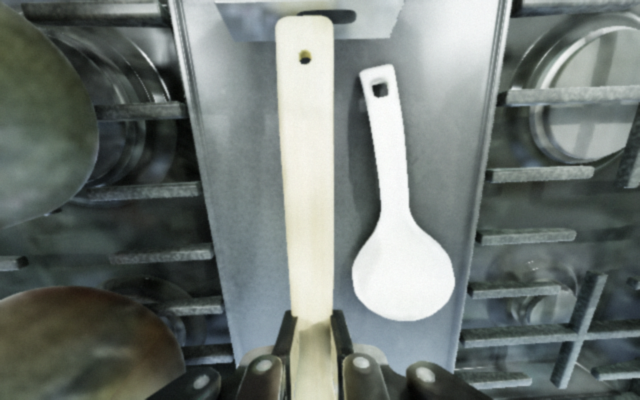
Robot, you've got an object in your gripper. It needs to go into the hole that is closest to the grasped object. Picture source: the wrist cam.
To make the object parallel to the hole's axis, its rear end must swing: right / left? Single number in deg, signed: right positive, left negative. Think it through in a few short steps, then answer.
Leading end at (304, 20)
50 mm back along its center line: (308, 132)
If it were straight, that would be at (308, 128)
The difference has a component of 0.4 px left
At about 2.18 px/mm, that's 0.4 / 2.18 = 0.2 mm
Its rear end leans asin(0.2 / 50) = 0° that way
So: 0

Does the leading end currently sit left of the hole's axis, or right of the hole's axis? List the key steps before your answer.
Leading end at (304, 20), hole at (326, 17)
Gap along the axis ≈ 2.0 mm
Pushed straight in, it lands at (304, 16)
Its miss has a component of 22.4 px left
Scale that way ≈ 2.19 px/mm
Offset = 22.4 / 2.19 = 10.2 mm
So: Left

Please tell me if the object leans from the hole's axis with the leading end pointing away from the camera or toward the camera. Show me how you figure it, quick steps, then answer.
If it were straight, the object would be seen about 48° from end-on
It's seen about 53° from end-on
Its rear end leans 53 - 48 = 5° away from the camera, so its leading end points toward the camera
So: Toward
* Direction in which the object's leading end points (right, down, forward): [-0.03, -1.00, -0.06]
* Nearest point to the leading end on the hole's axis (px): (326, 21)
